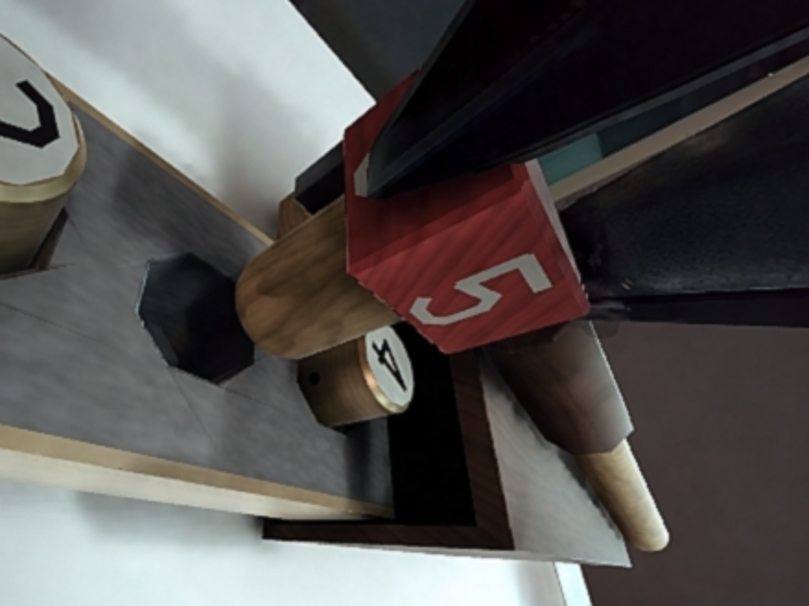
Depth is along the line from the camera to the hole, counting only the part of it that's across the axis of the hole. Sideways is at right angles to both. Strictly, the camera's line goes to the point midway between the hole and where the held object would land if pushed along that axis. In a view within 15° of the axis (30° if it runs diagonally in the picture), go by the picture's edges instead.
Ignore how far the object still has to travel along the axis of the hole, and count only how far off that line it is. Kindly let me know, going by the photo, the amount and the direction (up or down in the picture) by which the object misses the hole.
Down, 7 mm
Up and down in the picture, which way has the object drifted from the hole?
Down
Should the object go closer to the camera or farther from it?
Closer
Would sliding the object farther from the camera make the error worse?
Yes
